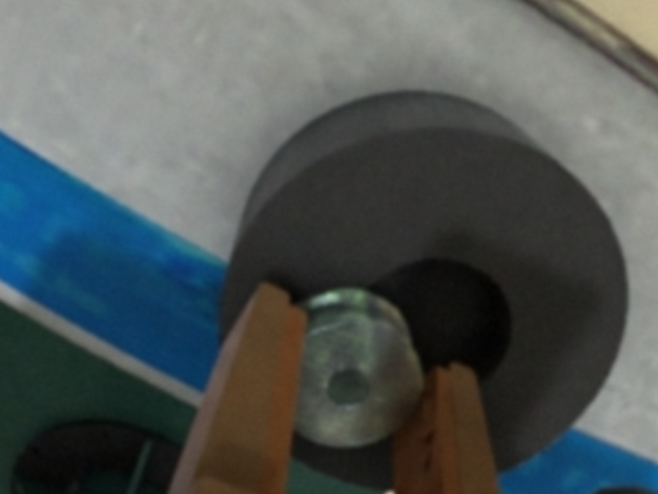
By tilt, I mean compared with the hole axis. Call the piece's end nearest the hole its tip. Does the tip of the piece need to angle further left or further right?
Further right
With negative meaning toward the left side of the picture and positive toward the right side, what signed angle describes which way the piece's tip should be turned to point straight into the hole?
+3°
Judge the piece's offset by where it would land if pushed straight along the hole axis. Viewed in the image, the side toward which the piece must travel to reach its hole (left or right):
Right
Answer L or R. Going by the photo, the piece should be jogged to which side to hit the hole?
R
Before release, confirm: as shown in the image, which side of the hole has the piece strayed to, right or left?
Left
